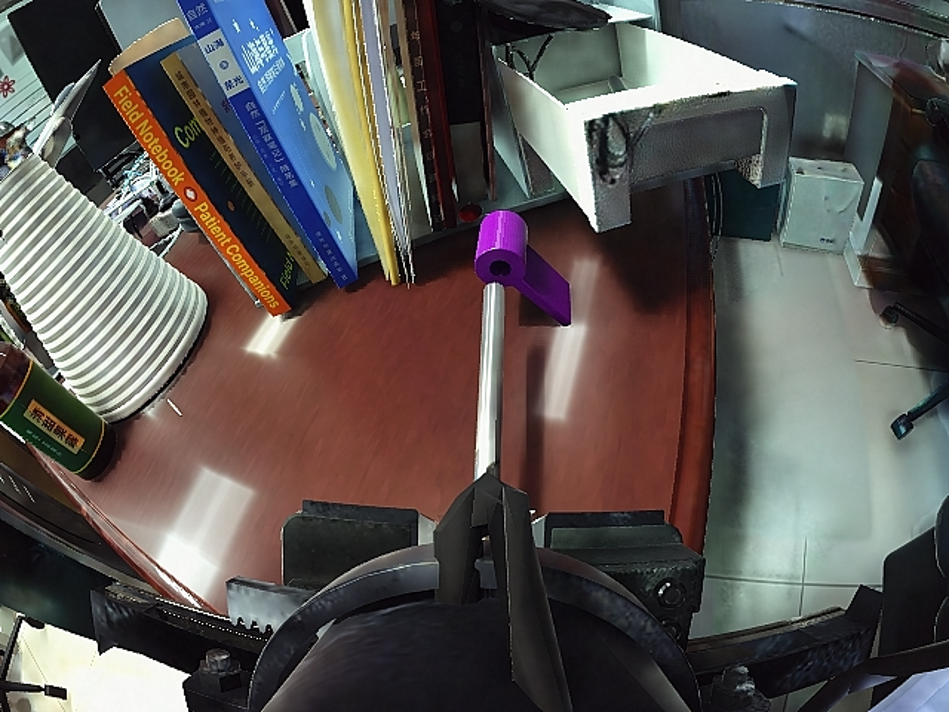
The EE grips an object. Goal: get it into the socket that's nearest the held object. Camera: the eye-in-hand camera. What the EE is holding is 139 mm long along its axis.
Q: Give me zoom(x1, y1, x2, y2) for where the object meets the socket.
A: zoom(410, 230, 560, 380)
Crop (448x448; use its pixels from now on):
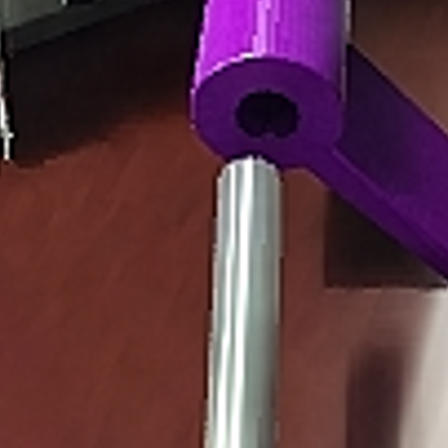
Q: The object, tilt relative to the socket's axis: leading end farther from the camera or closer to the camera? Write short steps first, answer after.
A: Leading end at (250, 169)
30 mm back along its center line: (245, 323)
If it were straight, that would be at (235, 309)
The difference has a component of 13.4 px farther from the camera
At about 4.39 px/mm, that's 13.4 / 4.39 = 3.1 mm
Its rear end leans asin(3.1 / 30) = 6° that way, so its leading end points closer to the camera
Answer: closer
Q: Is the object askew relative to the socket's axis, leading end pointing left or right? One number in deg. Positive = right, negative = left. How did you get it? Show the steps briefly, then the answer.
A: Leading end at (250, 169)
30 mm back along its center line: (245, 323)
If it were straight, that would be at (235, 309)
The difference has a component of 11.6 px right
At about 6.77 px/mm, that's 11.6 / 6.77 = 1.7 mm
Its rear end leans asin(1.7 / 30) = 3° that way, so its leading end points left
Answer: -3
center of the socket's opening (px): (267, 116)
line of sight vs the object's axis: 49°
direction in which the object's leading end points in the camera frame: [0.05, -0.85, 0.53]
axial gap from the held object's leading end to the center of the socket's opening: 13.5 mm
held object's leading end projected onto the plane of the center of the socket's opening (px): (256, 115)
